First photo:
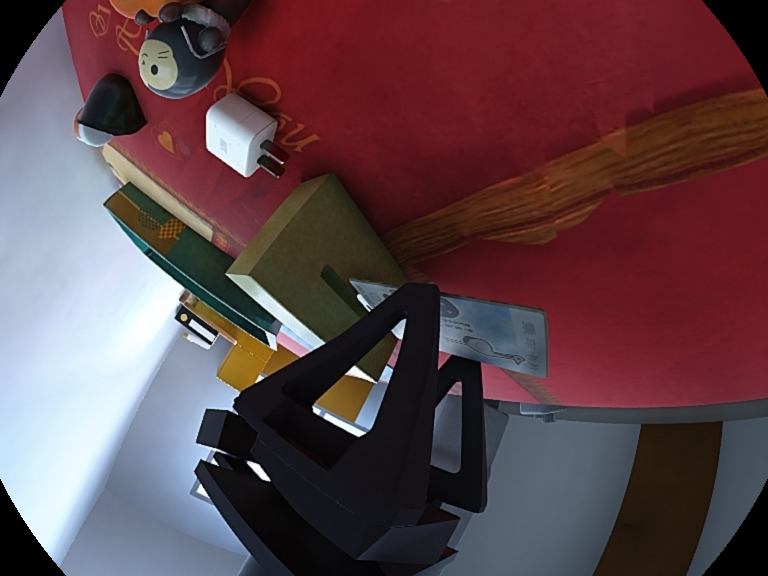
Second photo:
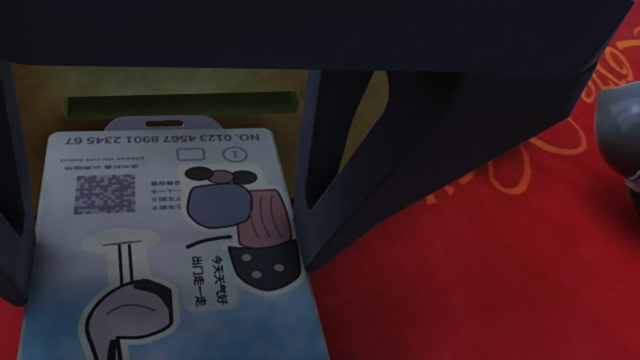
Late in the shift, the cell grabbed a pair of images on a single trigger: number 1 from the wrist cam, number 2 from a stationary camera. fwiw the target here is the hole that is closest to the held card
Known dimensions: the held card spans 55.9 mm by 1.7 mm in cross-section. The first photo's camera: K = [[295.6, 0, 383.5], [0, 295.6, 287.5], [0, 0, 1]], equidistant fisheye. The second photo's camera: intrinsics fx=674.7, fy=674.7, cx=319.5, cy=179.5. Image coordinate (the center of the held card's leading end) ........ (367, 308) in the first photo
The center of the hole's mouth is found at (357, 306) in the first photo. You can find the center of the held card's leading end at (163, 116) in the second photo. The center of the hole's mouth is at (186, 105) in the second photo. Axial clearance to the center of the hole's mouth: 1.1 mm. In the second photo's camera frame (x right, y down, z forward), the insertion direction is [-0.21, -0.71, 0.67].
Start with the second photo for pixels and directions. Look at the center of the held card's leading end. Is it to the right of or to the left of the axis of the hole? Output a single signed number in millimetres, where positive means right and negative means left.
-6.1
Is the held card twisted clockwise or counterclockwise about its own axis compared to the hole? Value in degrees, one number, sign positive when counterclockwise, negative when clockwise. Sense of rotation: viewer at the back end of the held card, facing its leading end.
-1
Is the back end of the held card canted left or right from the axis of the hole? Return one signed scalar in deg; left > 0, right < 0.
1
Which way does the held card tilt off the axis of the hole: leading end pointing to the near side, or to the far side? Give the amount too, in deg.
far side, 4°
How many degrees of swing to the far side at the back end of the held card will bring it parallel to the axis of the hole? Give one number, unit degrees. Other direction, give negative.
4
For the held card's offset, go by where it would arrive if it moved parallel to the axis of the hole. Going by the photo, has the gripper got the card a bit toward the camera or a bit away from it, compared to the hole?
A bit away from the camera, 2.2 mm.
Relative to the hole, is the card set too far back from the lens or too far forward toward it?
Too far back from the lens, 2.2 mm.
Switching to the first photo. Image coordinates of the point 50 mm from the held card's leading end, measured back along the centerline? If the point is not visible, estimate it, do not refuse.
(446, 328)
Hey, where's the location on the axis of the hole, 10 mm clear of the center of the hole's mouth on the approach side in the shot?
(371, 308)
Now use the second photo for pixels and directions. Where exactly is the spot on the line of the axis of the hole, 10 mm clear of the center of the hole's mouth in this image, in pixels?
(189, 130)
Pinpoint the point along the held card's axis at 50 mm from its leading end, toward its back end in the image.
(172, 256)
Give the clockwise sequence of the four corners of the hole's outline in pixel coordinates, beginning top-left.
(60, 97), (301, 91), (298, 112), (64, 120)
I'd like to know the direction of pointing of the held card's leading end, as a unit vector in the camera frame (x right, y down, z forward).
[-0.20, -0.66, 0.72]
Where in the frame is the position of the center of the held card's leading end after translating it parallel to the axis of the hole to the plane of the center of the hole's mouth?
(163, 113)
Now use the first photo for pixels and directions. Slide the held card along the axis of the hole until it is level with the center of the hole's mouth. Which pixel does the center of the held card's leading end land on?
(365, 308)
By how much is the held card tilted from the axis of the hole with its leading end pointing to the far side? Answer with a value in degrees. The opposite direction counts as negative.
1
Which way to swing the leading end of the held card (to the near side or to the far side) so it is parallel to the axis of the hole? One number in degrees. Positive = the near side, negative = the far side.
1
